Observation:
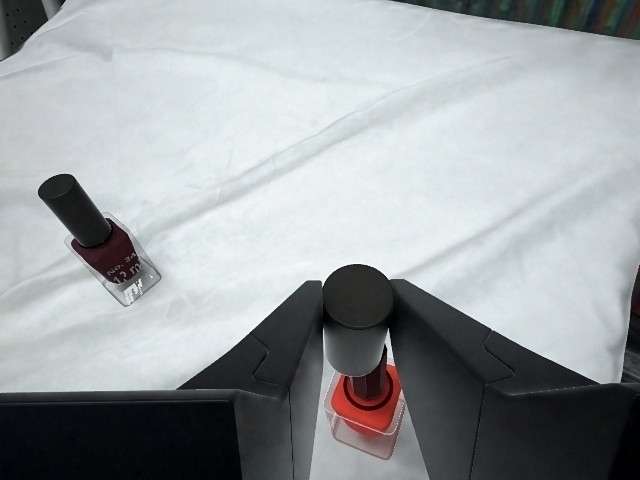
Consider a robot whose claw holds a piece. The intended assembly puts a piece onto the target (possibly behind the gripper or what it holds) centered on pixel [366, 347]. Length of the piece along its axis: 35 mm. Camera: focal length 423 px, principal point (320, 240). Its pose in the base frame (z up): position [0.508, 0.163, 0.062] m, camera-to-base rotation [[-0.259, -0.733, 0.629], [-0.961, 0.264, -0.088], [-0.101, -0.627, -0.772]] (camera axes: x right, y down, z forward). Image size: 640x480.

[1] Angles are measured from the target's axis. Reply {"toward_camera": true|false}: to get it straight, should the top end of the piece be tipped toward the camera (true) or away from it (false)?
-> {"toward_camera": false}
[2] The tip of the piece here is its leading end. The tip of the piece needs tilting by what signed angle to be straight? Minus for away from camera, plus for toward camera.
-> +4°
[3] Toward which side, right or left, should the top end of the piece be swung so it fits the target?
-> left
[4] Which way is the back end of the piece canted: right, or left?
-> It's canted right.
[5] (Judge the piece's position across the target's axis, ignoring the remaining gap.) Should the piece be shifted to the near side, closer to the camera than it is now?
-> No
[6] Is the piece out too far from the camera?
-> No
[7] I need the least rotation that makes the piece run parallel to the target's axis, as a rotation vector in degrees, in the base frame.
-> [-3, 5, 0]
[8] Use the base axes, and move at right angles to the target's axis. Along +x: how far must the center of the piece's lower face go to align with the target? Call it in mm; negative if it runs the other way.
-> 1.8
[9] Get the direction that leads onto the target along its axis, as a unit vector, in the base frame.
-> [0.00, 0.00, -1.00]
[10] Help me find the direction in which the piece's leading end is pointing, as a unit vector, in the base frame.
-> [0.09, 0.04, -1.00]
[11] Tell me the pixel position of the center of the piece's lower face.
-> (353, 348)
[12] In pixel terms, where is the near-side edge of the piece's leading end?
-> (354, 377)
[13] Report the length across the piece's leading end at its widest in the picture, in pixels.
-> 57
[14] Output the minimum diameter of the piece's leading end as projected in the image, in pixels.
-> 54
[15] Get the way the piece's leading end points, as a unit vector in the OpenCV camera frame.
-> [0.04, 0.57, 0.82]
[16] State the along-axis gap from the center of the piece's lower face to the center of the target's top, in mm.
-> 6.2
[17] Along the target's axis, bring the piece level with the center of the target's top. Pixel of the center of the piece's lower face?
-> (354, 357)
